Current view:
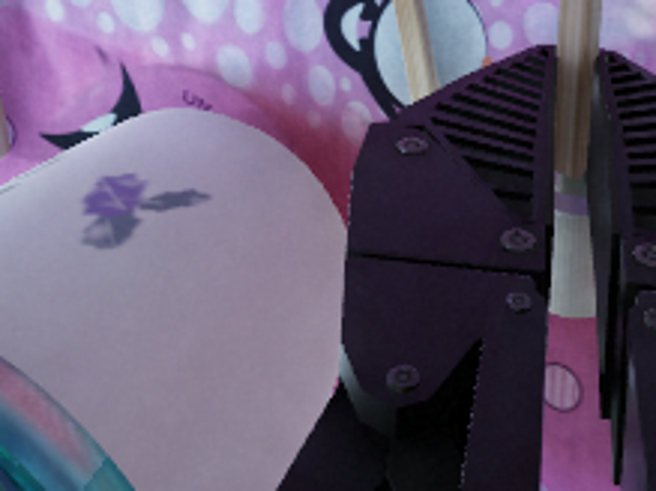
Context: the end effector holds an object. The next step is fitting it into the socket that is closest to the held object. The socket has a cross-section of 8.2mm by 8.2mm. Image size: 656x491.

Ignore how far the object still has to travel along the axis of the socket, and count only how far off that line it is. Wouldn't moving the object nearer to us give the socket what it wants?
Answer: No
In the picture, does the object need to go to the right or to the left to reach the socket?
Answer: It needs to go to the right.
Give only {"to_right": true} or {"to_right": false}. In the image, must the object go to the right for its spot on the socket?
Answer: {"to_right": true}
